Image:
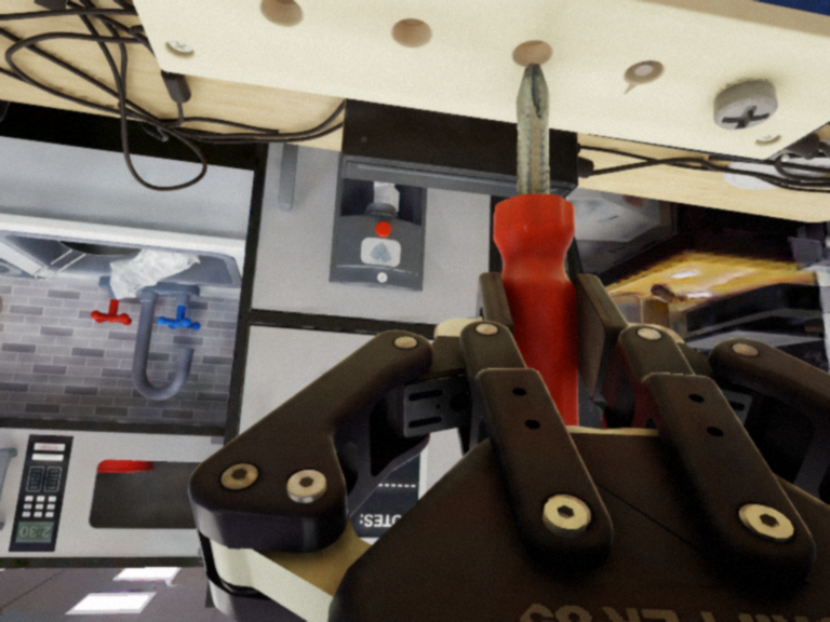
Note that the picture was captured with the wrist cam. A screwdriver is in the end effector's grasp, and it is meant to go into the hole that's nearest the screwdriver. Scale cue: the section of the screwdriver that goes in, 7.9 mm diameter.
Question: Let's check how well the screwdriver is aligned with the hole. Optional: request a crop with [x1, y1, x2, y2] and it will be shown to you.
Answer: [470, 20, 610, 160]
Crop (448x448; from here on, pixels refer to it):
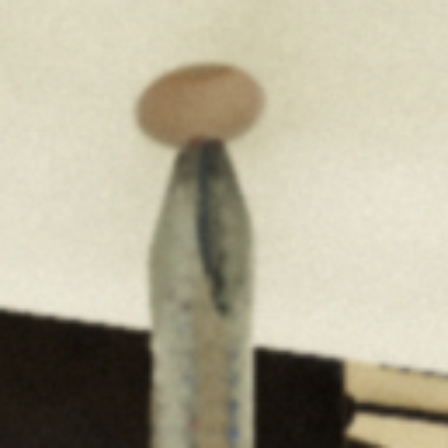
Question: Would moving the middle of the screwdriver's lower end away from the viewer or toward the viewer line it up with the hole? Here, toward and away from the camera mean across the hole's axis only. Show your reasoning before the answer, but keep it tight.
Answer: Leading end at (202, 147), hole at (199, 108)
Gap along the axis ≈ 1.1 mm
Pushed straight in, it lands at (202, 138)
Its miss has a component of 29.6 px away from the viewer
Scale that way ≈ 6.32 px/mm
Offset = 29.6 / 6.32 = 4.7 mm
Final answer: toward
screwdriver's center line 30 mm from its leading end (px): (202, 406)
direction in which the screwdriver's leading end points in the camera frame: [0.05, -0.97, 0.23]
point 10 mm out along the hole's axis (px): (199, 195)
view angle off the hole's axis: 53°
